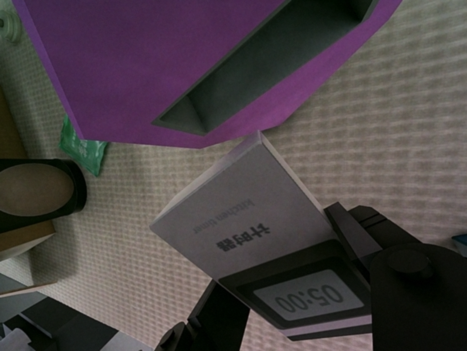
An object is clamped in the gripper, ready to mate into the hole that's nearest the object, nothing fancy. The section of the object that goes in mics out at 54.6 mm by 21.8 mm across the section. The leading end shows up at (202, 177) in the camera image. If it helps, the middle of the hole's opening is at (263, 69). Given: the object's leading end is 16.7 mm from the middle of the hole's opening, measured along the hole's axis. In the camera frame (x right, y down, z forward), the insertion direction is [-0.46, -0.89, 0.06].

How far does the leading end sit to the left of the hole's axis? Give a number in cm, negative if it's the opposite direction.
3.34

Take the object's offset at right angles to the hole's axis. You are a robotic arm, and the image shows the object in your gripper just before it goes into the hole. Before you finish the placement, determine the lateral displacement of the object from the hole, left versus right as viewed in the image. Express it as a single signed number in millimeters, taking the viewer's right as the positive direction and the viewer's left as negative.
-33.4 mm

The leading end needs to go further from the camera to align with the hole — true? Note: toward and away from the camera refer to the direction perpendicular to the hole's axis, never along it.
no

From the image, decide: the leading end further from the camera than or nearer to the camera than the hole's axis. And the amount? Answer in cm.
further, 1.50 cm

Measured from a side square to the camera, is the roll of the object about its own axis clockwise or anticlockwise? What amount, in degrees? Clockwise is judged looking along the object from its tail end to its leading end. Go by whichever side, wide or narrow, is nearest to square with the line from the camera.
anticlockwise, 31°

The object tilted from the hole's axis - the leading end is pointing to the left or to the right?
left

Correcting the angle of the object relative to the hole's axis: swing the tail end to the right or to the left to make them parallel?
left

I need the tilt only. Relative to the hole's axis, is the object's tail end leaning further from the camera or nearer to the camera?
further

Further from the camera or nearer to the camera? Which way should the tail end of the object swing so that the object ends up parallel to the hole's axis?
nearer
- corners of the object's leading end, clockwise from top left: (173, 197), (258, 128), (260, 139), (146, 227)
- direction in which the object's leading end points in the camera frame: [-0.64, -0.73, -0.24]
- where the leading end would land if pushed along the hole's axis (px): (184, 140)
